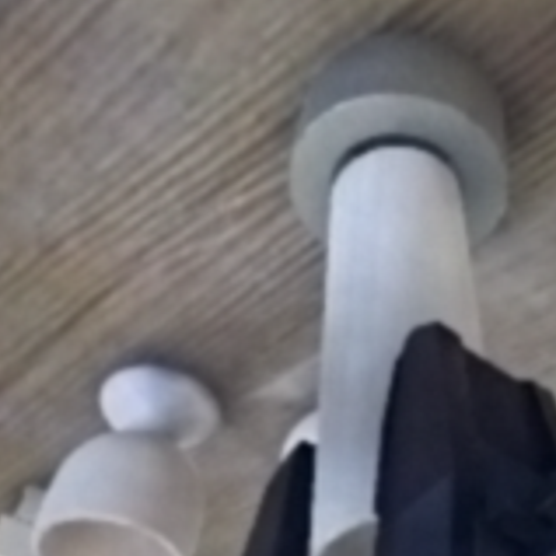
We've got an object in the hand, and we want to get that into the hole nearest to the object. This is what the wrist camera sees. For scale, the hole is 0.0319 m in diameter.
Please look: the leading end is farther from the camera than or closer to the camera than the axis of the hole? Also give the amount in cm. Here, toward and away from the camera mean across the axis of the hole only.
0.01 cm farther
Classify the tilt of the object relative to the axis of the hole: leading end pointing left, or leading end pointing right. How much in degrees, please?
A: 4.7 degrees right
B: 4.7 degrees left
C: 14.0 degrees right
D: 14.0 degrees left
B
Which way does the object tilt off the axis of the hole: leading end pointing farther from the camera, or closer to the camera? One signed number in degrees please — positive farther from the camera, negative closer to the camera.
2.6
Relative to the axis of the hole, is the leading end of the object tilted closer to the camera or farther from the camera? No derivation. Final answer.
Farther
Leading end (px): (395, 200)
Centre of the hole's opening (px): (396, 189)
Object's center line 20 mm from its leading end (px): (398, 255)
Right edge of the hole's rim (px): (463, 195)
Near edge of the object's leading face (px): (400, 146)
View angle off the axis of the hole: 38.1 degrees
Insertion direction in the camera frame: [0.07, -0.59, 0.80]
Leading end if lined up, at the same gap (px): (395, 199)
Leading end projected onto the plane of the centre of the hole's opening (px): (396, 189)
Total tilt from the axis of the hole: 5.4 degrees
